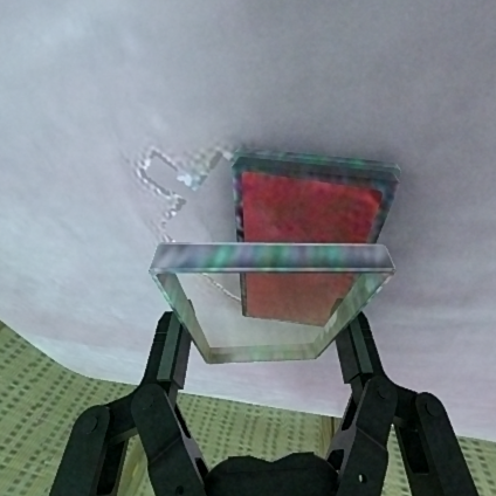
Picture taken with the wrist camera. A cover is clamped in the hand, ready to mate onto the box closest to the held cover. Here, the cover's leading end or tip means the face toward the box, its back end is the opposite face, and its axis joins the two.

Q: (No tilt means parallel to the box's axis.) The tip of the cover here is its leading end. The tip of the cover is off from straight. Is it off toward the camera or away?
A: toward
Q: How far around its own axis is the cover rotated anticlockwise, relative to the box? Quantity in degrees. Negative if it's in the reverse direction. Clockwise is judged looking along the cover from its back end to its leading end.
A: -3
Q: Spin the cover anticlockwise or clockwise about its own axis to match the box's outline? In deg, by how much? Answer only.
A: anticlockwise, 3 degrees
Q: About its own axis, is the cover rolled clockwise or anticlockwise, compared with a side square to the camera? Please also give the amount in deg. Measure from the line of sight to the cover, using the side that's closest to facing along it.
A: clockwise, 4 degrees
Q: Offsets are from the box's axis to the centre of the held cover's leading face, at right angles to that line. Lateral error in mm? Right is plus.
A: -13.4 mm
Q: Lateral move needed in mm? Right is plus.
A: 13.4 mm
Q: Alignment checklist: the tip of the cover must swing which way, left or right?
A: right
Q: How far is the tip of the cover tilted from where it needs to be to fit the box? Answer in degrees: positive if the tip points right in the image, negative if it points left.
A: -13°
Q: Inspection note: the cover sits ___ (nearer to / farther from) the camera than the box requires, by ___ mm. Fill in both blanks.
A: Farther from, 10.7 mm
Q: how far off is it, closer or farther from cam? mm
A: farther, 10.7 mm
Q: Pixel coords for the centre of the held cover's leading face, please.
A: (266, 314)
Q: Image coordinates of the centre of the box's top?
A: (298, 268)
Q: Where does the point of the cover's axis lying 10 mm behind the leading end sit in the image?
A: (267, 333)
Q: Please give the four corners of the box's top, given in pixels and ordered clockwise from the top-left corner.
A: (230, 163), (402, 180), (341, 334), (241, 316)
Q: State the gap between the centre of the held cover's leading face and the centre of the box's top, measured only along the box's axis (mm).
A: 28.0 mm
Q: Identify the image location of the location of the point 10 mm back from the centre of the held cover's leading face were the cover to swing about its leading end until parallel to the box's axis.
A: (262, 331)
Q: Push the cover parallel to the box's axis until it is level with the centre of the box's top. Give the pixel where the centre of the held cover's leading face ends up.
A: (275, 276)
